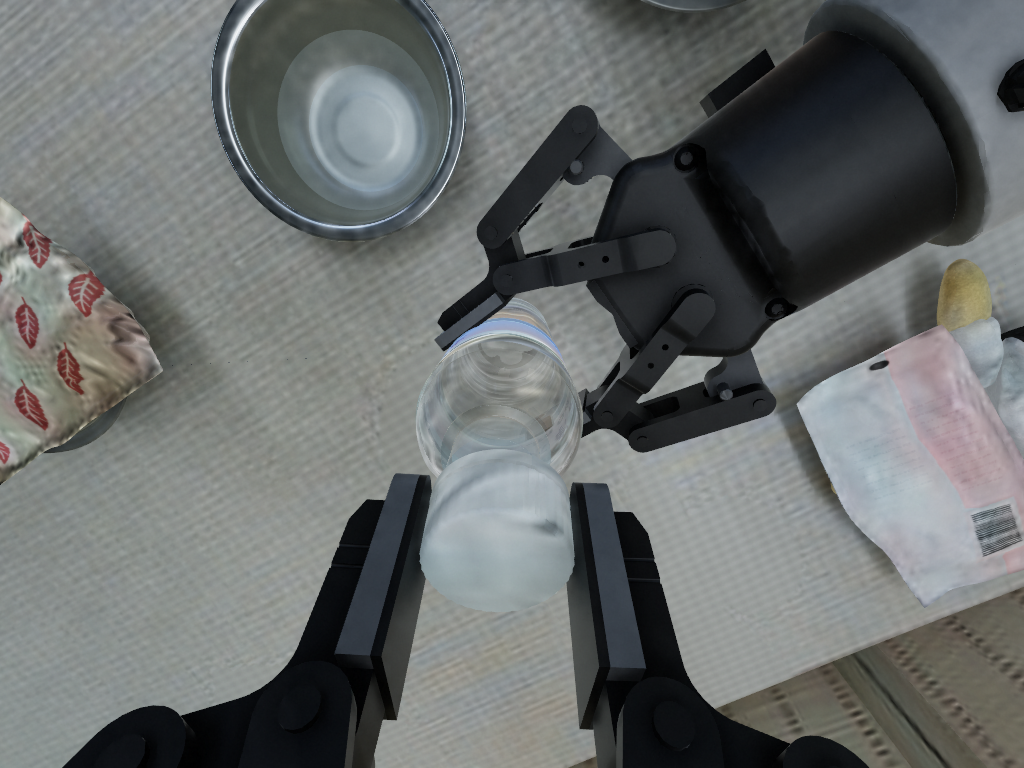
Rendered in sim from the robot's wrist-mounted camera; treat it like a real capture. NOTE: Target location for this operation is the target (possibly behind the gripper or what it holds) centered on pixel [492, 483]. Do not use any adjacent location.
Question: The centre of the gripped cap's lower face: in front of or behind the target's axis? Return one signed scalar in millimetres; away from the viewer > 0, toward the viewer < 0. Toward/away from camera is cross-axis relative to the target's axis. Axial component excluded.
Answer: -3

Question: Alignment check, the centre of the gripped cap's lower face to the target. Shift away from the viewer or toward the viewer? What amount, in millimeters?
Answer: Away, 3 mm

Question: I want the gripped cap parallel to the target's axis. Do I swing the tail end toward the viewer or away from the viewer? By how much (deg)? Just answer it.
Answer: Toward, 16°
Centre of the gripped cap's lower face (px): [500, 504]
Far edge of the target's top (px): [488, 527]
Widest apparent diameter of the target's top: 100 px
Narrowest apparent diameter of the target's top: 89 px
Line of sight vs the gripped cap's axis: 46°
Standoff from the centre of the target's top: 15 mm
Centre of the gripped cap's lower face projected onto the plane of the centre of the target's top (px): [502, 473]
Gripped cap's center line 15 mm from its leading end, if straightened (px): [497, 544]
